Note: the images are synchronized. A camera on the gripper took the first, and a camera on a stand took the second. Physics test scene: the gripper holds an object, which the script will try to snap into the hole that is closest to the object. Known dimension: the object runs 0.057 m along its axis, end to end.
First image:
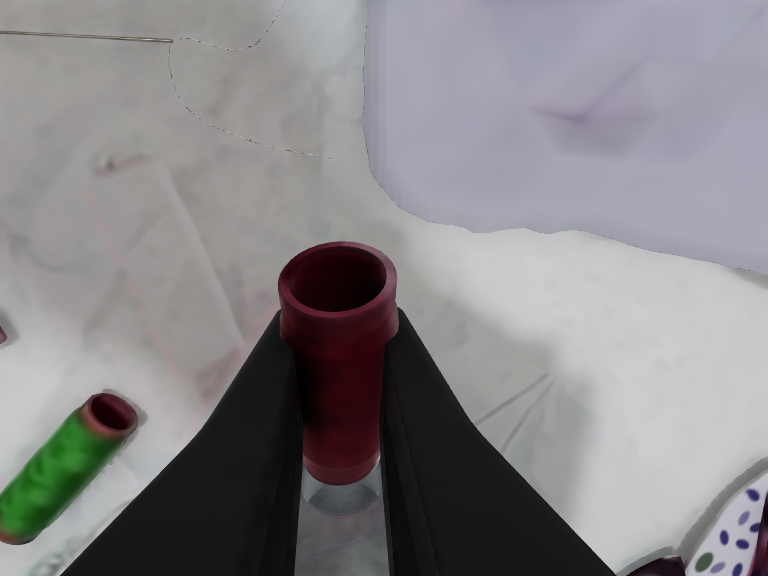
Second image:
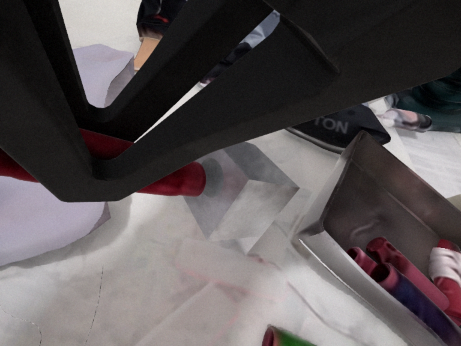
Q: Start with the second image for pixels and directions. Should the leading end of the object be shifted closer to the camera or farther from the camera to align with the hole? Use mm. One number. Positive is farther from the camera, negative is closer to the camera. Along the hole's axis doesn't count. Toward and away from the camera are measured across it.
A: -1.5
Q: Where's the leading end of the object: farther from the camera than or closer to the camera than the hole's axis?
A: farther
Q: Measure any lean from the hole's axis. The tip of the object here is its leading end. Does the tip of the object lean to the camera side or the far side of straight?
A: It leans to the far side, by 4°.
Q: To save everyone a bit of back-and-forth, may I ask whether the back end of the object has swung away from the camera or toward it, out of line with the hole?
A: Toward
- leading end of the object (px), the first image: (342, 454)
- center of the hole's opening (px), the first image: (343, 478)
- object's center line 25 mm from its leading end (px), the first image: (340, 395)
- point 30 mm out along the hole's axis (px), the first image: (343, 400)
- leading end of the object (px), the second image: (194, 178)
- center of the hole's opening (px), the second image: (210, 177)
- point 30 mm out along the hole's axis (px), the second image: (134, 166)
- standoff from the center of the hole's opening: 6.2 mm
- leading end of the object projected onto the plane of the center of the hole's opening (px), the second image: (207, 180)
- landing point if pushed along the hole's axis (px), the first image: (342, 468)
